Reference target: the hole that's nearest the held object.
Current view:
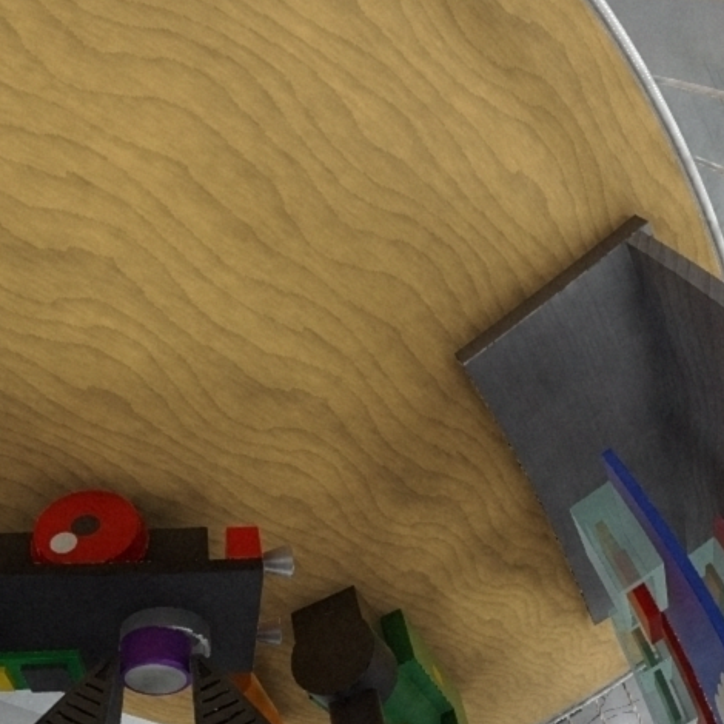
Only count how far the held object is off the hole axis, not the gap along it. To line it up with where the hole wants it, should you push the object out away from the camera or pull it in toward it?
Push out
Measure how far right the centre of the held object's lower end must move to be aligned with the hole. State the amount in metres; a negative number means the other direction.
0.0020
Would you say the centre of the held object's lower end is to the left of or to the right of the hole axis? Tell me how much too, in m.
0.0020 m left
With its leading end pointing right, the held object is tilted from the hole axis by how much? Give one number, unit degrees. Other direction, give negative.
0
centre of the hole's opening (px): [164, 651]
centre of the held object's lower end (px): [156, 644]
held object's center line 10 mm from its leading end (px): [155, 679]
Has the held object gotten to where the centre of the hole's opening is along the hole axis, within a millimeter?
yes
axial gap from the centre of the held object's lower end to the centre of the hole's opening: 0.0002 m
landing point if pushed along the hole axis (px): [156, 644]
